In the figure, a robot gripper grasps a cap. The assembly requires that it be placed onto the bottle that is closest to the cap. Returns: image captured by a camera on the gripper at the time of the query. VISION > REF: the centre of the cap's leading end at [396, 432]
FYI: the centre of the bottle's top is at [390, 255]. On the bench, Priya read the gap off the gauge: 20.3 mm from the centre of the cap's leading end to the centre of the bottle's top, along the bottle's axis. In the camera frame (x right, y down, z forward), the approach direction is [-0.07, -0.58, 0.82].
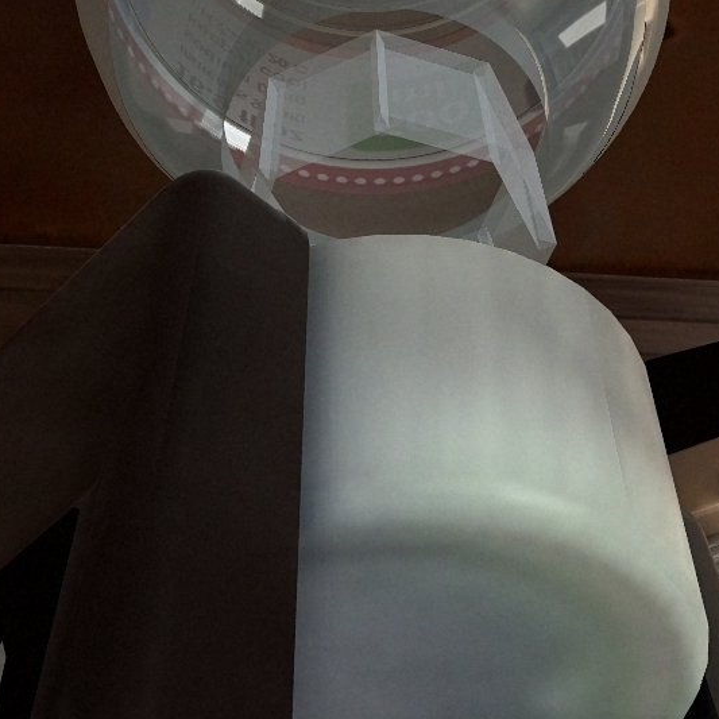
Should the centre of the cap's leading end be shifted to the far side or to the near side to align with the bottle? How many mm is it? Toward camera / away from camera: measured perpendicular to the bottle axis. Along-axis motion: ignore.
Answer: 3 mm to the far side
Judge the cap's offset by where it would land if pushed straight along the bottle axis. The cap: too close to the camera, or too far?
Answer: Too close
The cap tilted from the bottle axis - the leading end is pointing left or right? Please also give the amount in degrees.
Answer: 1° right
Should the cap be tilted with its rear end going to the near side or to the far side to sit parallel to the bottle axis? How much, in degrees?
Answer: 1° to the near side
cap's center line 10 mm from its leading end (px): [400, 578]
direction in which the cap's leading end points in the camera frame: [-0.05, -0.59, 0.80]
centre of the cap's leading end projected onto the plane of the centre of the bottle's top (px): [386, 227]
